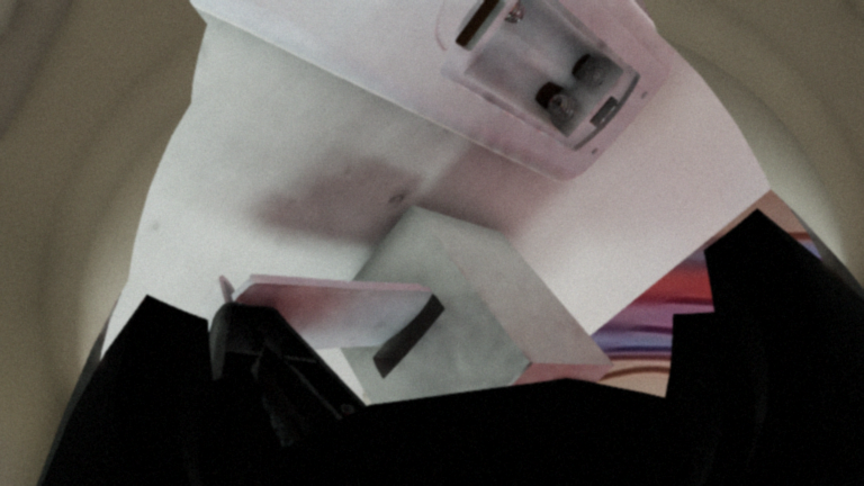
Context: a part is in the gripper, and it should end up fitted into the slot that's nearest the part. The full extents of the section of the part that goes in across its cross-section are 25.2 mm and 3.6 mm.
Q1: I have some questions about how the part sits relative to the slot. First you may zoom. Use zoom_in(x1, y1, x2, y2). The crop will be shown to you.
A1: zoom_in(180, 116, 550, 486)
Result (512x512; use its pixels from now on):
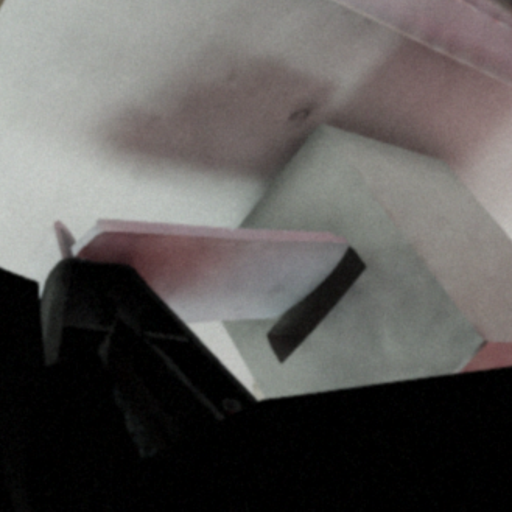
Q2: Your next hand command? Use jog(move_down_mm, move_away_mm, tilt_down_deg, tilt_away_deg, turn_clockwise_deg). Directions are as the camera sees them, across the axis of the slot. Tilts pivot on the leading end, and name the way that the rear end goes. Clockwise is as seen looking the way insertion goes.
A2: jog(5.4, 2.0, -4, -1, -6)
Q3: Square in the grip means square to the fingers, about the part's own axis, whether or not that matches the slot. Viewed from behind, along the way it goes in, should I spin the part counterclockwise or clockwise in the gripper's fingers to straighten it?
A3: counterclockwise
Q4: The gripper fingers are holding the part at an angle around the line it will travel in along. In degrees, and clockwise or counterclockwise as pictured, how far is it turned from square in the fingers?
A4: 4.7 degrees, clockwise
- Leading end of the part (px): [318, 277]
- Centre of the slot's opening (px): [314, 303]
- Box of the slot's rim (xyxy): [264, 239, 367, 366]
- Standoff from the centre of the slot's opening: 1.6 mm
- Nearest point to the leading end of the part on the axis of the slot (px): [309, 303]
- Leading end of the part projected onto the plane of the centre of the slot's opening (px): [324, 278]
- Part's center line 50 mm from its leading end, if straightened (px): [120, 256]
